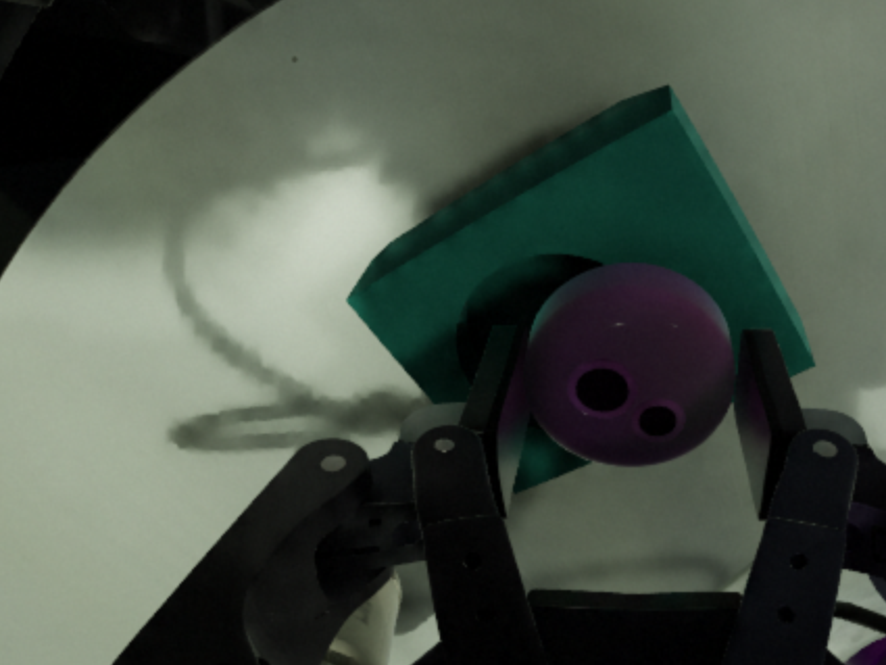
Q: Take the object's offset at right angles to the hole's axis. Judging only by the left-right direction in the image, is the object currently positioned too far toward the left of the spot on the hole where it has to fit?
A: No

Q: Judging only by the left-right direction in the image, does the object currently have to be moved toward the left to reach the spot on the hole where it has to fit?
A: Yes

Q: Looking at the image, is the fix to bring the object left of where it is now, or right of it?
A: The fix is to bring it left.

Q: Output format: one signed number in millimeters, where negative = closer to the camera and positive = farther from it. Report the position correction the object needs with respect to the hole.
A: 7.8

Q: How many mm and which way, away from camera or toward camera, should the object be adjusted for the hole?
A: 7.8 mm away from the camera.
